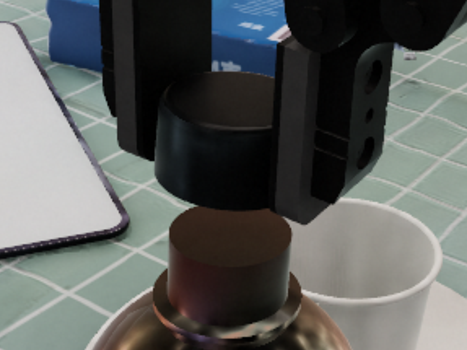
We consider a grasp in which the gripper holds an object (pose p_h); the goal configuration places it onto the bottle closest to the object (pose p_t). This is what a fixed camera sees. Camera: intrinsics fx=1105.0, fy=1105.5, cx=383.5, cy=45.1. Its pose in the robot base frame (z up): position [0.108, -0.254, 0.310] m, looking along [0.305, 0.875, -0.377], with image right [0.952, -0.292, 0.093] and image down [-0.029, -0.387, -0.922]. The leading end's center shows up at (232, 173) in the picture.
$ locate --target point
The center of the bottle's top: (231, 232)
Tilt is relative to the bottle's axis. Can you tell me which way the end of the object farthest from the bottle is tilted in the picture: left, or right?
Right
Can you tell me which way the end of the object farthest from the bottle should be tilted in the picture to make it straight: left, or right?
Left
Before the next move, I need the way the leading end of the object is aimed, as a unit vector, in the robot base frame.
[-0.04, -0.02, -1.00]
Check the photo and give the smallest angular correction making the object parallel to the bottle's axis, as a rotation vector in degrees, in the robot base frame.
[1, -2, 0]
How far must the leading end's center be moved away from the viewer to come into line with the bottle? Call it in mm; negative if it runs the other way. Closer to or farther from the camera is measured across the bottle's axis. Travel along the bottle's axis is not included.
0.2
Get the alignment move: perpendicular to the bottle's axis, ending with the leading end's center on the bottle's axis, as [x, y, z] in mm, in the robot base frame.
[0.4, 0.2, 0.0]
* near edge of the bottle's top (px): (229, 267)
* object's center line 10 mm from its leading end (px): (236, 128)
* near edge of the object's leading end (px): (230, 211)
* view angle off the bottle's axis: 58°
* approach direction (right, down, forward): [-0.09, 0.92, 0.38]
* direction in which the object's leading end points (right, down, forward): [-0.13, 0.93, 0.35]
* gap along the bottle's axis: 13.8 mm
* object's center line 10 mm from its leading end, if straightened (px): (234, 128)
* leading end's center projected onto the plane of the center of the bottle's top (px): (229, 232)
